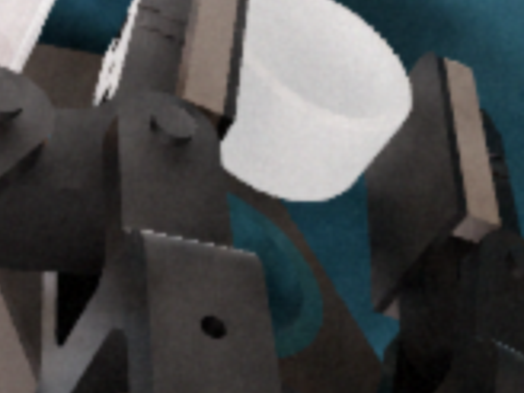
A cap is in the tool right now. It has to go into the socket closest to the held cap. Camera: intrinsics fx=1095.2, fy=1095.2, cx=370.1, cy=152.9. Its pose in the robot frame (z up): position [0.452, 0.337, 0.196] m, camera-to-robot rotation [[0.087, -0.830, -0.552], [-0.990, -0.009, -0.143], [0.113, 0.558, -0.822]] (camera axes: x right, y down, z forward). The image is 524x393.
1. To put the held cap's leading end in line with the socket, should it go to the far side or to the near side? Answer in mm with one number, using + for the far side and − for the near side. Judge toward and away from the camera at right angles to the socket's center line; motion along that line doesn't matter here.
-3.2

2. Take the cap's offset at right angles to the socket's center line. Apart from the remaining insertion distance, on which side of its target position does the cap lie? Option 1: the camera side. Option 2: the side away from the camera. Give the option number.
2

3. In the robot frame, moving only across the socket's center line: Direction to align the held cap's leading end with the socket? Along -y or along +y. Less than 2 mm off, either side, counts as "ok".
-y

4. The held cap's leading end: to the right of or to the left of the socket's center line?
Left

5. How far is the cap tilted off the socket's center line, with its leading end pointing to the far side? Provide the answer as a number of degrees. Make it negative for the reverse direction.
9.5

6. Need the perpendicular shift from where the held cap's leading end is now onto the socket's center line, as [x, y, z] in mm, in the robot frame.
[-1.5, -2.7, 4.5]

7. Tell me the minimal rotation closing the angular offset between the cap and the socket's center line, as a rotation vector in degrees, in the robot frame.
[4, 8, -4]

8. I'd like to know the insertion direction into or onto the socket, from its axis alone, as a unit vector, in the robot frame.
[-0.88, 0.47, 0.00]
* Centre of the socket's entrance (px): (215, 259)
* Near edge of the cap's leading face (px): (234, 181)
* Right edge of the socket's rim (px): (299, 316)
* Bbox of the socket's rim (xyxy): [121, 188, 302, 338]
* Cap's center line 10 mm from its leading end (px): (299, 87)
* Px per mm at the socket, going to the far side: 3.4
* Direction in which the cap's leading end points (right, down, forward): [-0.50, 0.66, 0.56]
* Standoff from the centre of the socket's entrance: 23.7 mm
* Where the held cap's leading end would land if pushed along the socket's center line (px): (198, 235)
